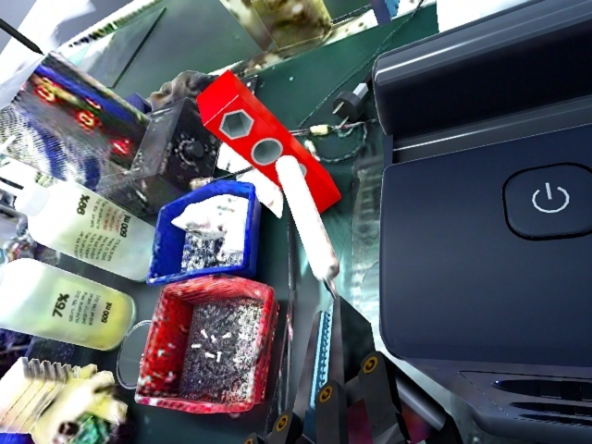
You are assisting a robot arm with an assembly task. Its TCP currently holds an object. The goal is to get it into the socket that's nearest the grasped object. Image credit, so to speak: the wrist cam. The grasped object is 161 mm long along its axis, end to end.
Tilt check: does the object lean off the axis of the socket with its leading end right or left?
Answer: right

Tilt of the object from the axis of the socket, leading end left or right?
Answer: right

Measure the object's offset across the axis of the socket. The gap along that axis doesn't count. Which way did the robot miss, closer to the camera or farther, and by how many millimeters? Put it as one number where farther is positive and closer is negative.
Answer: -4.6 mm

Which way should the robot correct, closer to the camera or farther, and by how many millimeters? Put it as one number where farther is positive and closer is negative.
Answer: +4.6 mm
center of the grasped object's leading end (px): [285, 162]
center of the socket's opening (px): [266, 152]
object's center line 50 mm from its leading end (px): [303, 208]
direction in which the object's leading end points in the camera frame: [-0.27, -0.72, 0.64]
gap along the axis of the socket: 24.5 mm
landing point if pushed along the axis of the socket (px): [276, 143]
